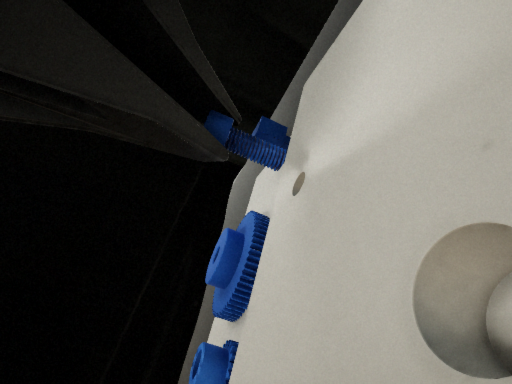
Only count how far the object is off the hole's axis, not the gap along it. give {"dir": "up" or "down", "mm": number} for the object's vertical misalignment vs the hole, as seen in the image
{"dir": "up", "mm": 5}

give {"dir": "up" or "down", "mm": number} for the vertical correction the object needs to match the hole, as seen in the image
{"dir": "down", "mm": 5}
